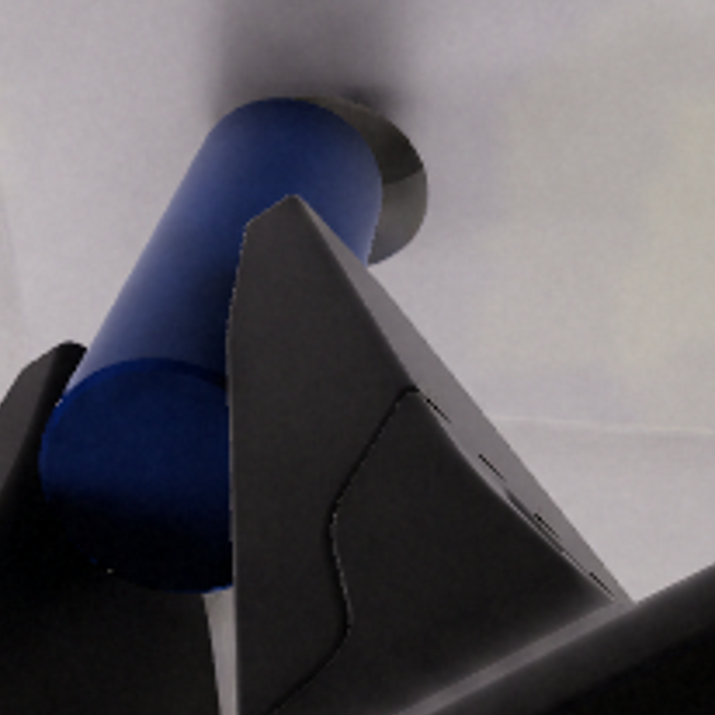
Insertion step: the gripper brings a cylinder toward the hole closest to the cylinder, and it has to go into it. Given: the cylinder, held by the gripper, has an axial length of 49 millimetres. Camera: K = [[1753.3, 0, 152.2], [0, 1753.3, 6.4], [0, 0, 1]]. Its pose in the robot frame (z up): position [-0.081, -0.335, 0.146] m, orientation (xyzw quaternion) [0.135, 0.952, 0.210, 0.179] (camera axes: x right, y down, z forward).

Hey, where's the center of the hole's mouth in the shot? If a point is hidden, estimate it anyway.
(326, 185)
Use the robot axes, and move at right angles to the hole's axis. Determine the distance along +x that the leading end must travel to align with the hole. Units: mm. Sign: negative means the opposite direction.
-2.2
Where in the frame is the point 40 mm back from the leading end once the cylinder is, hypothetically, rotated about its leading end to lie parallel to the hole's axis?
(155, 508)
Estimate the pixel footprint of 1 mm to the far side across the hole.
9.6
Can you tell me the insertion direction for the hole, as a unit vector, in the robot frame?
[0.00, 0.00, -1.00]
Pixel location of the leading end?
(288, 183)
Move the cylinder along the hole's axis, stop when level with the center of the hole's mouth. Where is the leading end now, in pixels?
(294, 168)
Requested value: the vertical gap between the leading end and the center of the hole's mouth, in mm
2.4 mm
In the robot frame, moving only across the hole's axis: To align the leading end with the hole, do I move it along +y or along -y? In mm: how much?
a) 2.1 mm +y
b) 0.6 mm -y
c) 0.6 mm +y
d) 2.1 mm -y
a
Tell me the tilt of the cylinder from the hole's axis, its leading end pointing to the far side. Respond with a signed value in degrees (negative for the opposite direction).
13
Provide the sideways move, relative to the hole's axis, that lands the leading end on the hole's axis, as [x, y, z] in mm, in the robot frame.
[-2.2, 2.1, 0.0]
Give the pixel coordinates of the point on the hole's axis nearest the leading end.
(320, 200)
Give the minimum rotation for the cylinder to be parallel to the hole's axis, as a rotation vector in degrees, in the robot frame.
[-10, 8, 0]
